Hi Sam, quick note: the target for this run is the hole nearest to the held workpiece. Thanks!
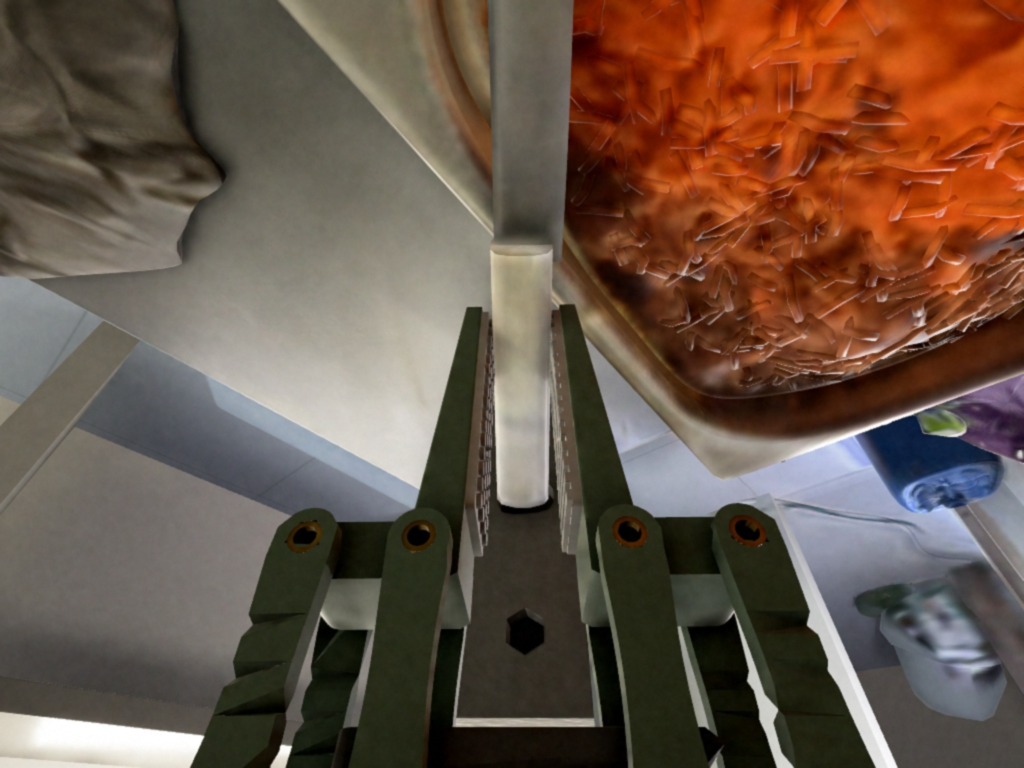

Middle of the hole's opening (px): (525, 497)
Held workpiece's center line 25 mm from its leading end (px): (522, 465)
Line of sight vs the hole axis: 31°
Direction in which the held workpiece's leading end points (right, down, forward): [0.02, 0.74, 0.67]
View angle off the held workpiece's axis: 34°
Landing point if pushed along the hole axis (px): (525, 512)
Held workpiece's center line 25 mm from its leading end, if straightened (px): (515, 468)

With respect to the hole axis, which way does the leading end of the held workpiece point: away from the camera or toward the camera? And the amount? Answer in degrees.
2° toward

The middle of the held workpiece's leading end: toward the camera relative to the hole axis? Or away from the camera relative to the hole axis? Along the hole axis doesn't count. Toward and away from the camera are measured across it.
Toward

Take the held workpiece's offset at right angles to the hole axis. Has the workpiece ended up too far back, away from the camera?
No

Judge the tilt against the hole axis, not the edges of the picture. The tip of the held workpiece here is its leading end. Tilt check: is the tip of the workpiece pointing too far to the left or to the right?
left

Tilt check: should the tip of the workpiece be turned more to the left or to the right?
right
